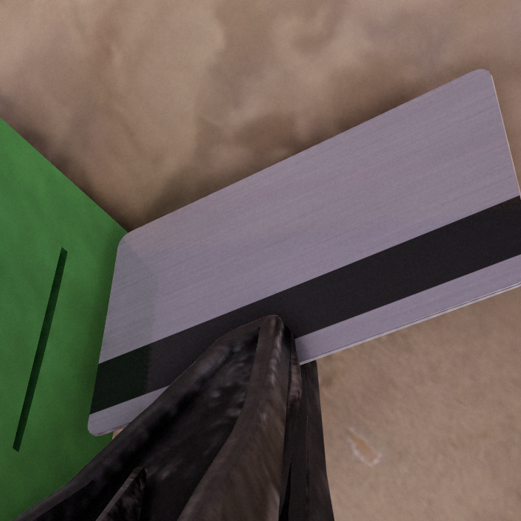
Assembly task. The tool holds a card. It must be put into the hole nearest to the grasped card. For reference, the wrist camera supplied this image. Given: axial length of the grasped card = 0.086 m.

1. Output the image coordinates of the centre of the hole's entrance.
(43, 341)
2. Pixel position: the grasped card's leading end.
(105, 329)
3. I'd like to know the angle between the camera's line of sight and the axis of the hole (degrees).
51
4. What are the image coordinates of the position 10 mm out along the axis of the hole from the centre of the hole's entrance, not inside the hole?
(76, 325)
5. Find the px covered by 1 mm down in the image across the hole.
4.7
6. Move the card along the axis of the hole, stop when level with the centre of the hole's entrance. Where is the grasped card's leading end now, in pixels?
(49, 355)
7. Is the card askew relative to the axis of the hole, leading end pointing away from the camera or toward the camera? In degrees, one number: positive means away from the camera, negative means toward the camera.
-3
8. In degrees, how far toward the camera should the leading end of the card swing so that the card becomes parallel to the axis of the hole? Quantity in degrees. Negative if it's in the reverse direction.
-3
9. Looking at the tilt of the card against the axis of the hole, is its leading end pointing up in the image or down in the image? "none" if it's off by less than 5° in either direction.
none
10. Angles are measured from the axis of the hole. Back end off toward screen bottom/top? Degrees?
Toward screen bottom, 2°
